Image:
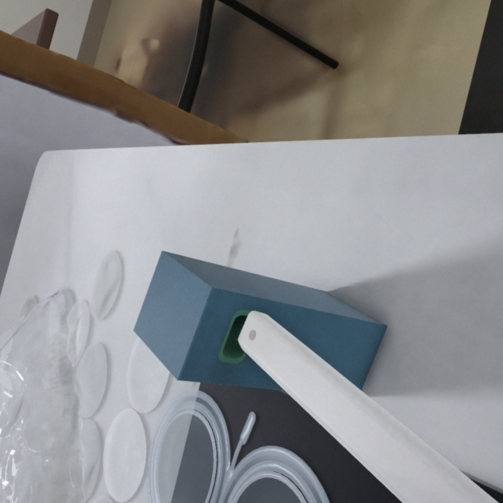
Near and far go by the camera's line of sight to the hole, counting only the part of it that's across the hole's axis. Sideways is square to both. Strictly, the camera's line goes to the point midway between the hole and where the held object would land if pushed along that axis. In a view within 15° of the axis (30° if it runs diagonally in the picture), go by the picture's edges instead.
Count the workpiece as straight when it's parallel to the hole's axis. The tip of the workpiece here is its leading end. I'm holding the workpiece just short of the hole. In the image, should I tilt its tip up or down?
Down

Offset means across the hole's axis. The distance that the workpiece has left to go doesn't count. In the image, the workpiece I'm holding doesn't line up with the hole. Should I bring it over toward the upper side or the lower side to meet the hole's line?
lower

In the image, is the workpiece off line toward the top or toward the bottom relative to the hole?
Toward the top

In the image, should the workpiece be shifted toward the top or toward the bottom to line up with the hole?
Toward the bottom

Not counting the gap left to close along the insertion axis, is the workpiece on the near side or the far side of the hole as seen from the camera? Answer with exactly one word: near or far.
near
